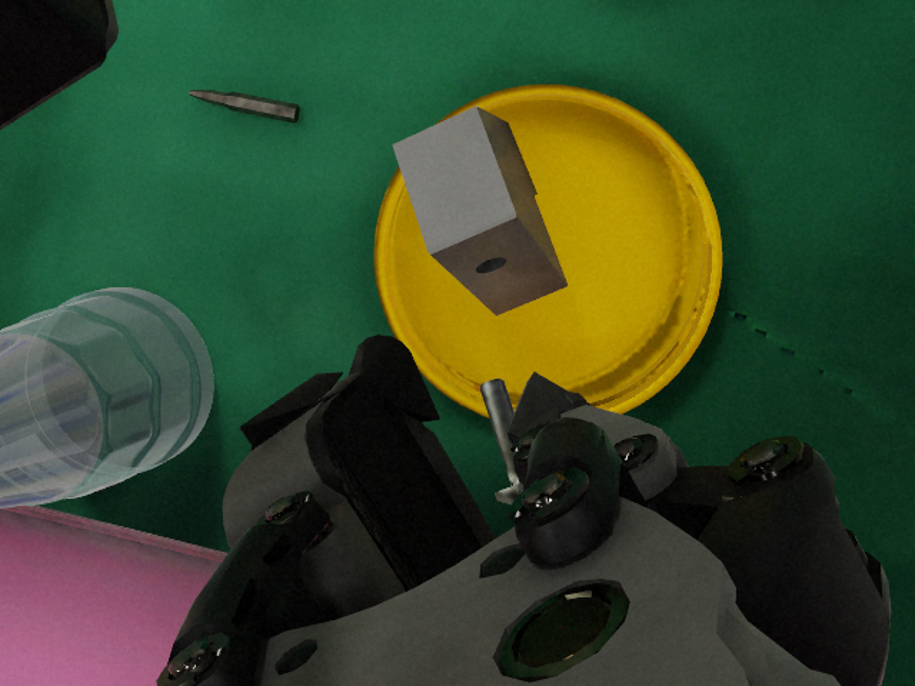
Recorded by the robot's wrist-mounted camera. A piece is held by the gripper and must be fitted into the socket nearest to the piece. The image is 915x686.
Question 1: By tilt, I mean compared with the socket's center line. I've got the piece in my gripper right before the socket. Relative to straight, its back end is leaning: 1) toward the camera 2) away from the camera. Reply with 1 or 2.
2

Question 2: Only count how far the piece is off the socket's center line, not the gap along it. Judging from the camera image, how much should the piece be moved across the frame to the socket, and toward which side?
7 mm toward the right

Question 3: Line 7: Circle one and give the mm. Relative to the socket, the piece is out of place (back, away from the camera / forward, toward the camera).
Forward, toward the camera, 3 mm

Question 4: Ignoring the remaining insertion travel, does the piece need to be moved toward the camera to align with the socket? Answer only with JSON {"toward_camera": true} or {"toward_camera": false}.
{"toward_camera": false}

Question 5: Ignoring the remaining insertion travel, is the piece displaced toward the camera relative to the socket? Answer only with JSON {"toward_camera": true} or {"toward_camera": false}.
{"toward_camera": true}
